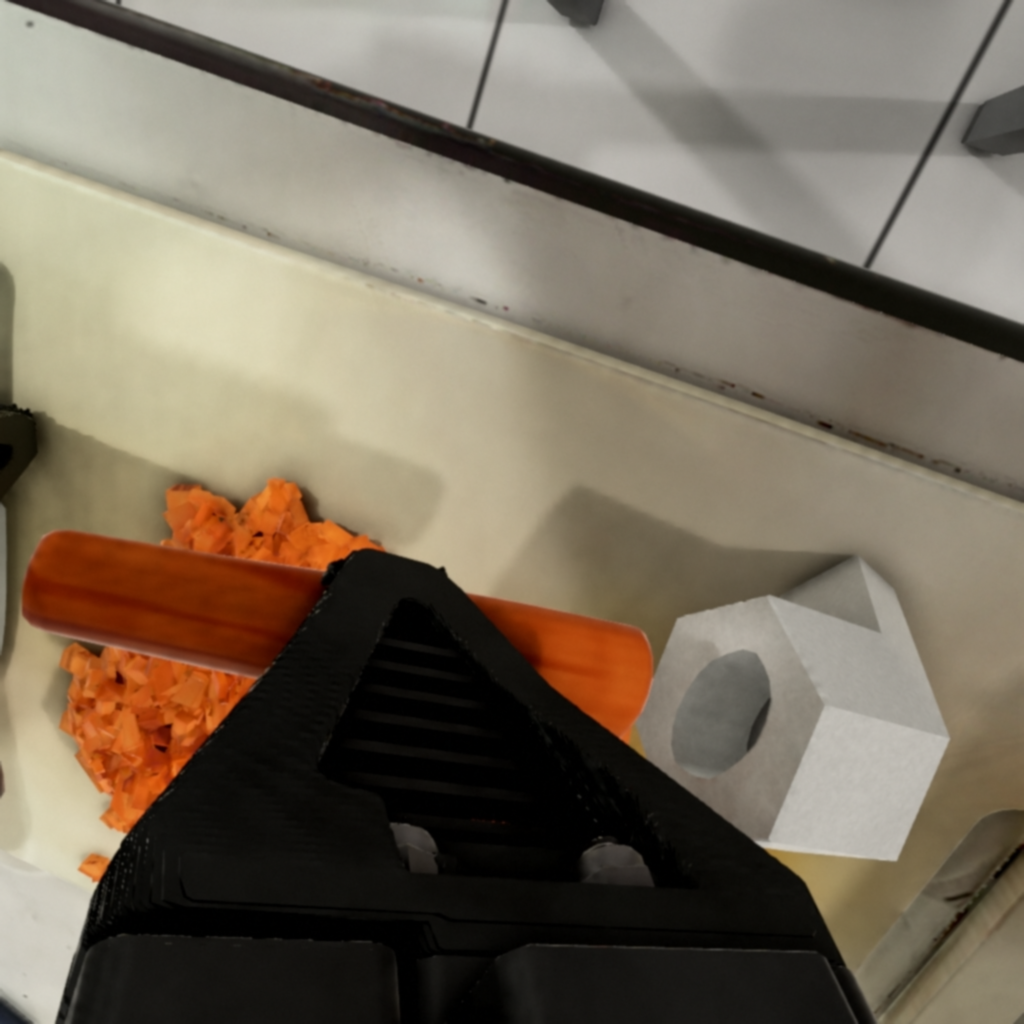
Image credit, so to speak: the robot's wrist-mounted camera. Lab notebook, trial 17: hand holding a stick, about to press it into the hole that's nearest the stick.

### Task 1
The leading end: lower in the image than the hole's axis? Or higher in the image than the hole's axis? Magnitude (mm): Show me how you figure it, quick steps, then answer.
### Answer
Leading end at (624, 693), hole at (717, 715)
Gap along the axis ≈ 23.3 mm
Pushed straight in, it lands at (715, 714)
Its miss has a component of 0.1 px up in the image
Scale that way ≈ 5.01 px/mm
Offset = 0.1 / 5.01 = 0.0 mm
=> 0.0 mm
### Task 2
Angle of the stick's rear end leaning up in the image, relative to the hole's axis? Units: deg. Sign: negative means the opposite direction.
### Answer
-2
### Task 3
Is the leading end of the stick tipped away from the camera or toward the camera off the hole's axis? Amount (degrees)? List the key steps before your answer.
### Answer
If it were straight, the stick would be seen about 53° from end-on
It's seen about 57° from end-on
Its rear end leans 57 - 53 = 4° away from the camera, so its leading end points toward the camera
=> Toward, 4°
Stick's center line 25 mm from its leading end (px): (507, 669)
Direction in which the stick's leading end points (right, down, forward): [0.89, 0.25, 0.37]
